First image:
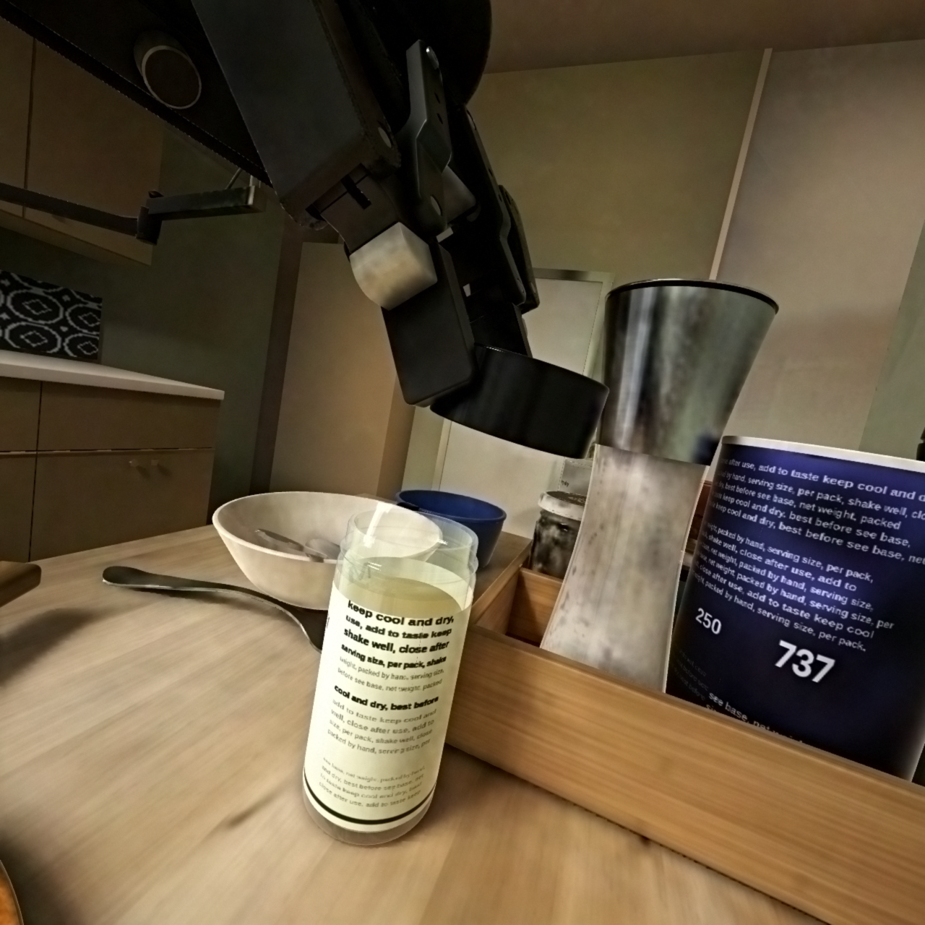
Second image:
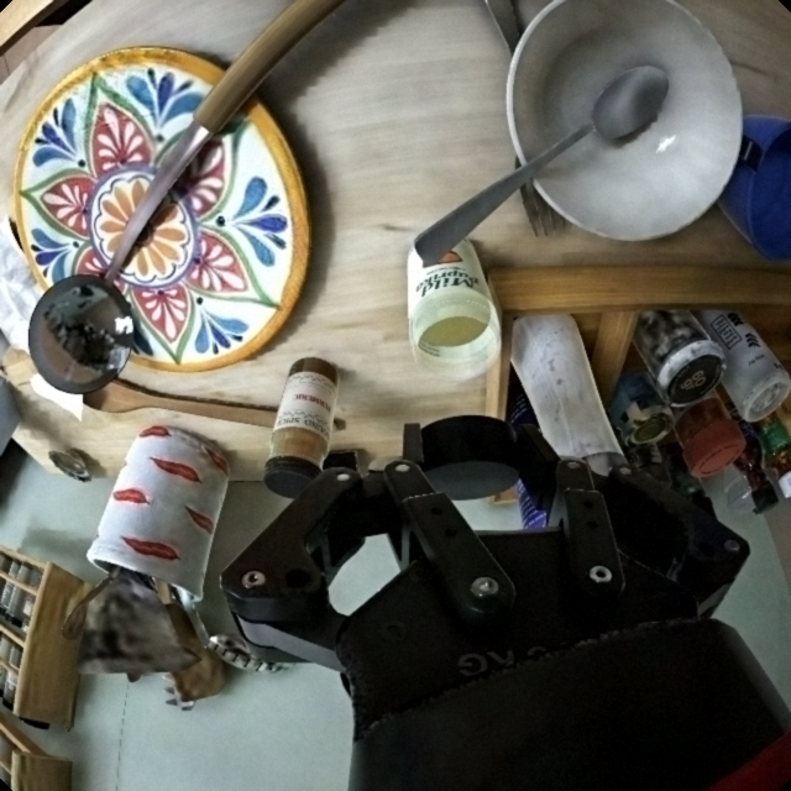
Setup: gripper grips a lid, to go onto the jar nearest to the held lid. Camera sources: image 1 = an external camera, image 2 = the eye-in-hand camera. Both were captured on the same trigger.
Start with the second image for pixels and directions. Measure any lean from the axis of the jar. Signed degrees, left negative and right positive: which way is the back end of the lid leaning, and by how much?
-2°

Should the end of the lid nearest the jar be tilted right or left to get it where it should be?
left

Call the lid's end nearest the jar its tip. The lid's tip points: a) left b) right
b

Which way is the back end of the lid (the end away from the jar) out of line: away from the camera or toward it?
Away from the camera

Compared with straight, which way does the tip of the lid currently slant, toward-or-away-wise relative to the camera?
Toward the camera

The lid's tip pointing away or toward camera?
toward

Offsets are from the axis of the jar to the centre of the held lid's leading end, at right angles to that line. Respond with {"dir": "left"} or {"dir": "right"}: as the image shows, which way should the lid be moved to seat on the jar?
{"dir": "right"}

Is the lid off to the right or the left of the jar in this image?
The left

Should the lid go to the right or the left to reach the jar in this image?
The right

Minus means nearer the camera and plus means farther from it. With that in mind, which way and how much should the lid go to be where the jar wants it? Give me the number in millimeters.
-24.8 mm
